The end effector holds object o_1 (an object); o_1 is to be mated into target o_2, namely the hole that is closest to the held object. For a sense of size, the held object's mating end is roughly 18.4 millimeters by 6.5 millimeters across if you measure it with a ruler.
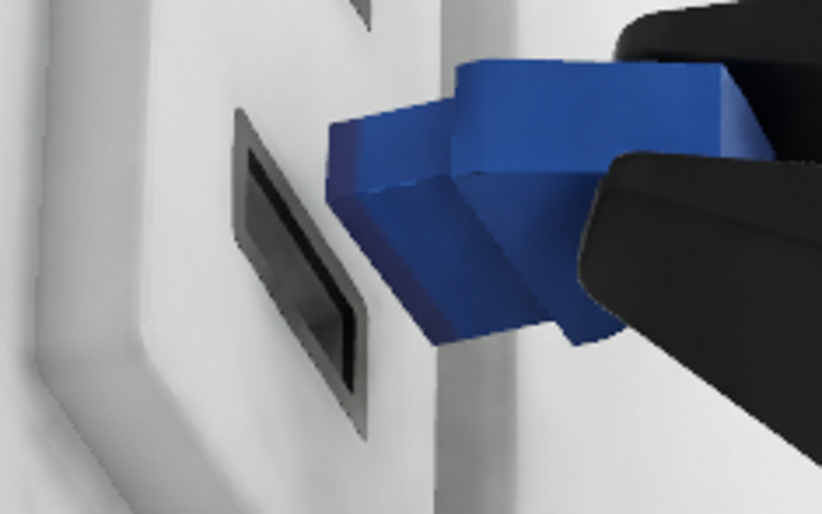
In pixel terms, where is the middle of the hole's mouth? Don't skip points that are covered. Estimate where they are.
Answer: (300, 272)
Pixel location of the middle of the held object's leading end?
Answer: (381, 236)
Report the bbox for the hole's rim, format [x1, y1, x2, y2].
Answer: [243, 142, 356, 400]
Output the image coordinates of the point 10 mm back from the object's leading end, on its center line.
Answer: (518, 207)
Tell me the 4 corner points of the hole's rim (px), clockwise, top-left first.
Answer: (246, 142), (356, 313), (354, 400), (243, 229)
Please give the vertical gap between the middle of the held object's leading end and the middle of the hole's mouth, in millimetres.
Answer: 5.0 mm
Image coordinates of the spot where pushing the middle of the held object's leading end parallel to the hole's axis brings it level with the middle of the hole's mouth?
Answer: (312, 253)
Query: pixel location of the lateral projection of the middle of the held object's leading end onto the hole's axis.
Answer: (369, 255)
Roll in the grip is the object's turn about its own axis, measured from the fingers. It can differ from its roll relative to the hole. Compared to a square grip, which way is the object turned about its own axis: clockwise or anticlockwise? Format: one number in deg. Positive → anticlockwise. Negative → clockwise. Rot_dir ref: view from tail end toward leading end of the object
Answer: 9
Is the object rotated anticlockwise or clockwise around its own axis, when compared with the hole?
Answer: Anticlockwise
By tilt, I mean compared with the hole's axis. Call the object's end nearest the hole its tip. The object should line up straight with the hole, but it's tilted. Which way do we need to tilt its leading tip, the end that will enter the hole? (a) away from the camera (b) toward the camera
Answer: b
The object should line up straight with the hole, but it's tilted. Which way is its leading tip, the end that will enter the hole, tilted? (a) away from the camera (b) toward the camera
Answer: a
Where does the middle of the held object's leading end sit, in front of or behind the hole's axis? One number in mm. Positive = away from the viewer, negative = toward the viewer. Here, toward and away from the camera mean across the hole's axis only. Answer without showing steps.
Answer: 3.5
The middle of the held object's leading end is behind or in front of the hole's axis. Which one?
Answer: Behind
